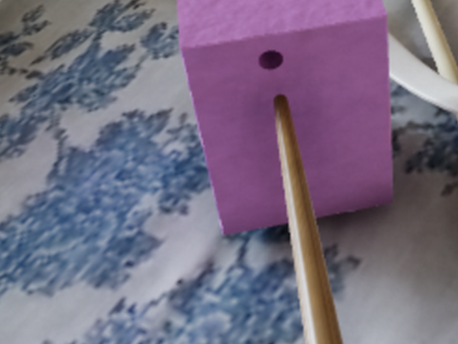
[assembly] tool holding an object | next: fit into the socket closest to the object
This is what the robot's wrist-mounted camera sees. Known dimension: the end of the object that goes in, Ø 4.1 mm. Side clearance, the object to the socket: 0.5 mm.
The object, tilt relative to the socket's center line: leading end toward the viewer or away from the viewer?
Away
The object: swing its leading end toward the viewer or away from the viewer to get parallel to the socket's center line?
Toward
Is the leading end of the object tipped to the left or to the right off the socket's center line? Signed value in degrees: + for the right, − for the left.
0
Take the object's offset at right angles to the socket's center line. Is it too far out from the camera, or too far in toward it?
Too far out from the camera, 8.4 mm.
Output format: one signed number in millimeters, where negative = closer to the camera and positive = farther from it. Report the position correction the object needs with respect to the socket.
-8.4
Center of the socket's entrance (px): (270, 60)
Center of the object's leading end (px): (280, 98)
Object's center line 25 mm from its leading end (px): (293, 174)
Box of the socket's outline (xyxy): [258, 50, 283, 69]
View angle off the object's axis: 35°
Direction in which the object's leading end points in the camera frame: [-0.19, -0.50, 0.85]
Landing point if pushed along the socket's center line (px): (278, 89)
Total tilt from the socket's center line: 7°
